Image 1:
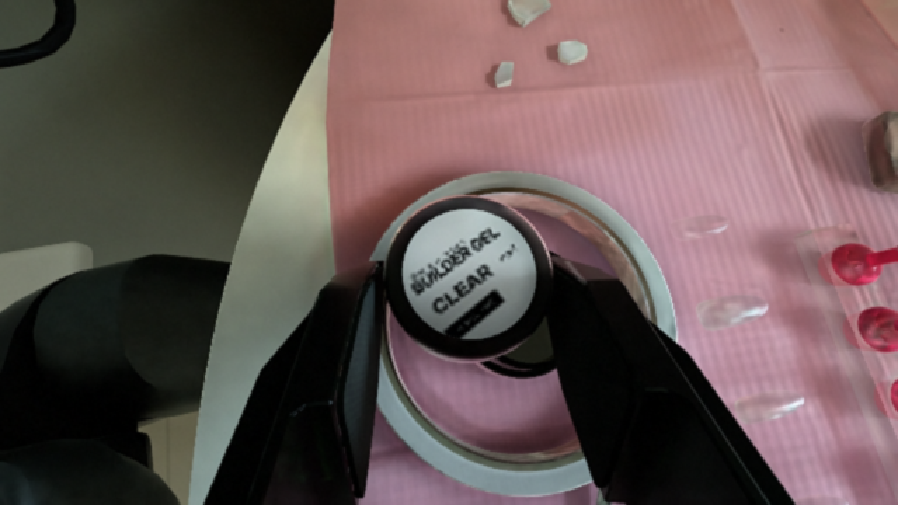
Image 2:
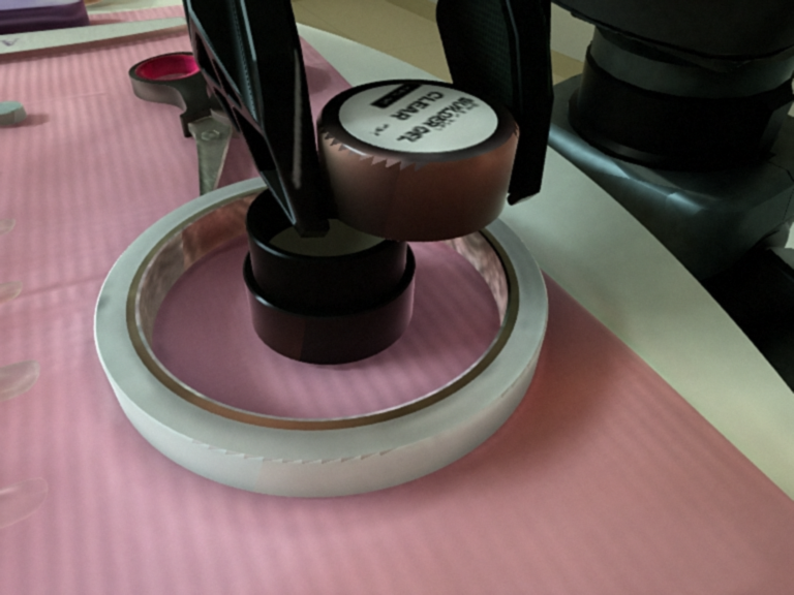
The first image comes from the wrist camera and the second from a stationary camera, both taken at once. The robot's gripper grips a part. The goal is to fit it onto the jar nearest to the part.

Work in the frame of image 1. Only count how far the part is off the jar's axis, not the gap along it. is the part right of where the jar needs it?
no

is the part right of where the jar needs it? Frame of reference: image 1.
no

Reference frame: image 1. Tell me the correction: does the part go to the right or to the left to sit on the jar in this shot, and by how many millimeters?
To the right, 16.8 millimeters

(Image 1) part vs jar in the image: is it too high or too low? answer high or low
high
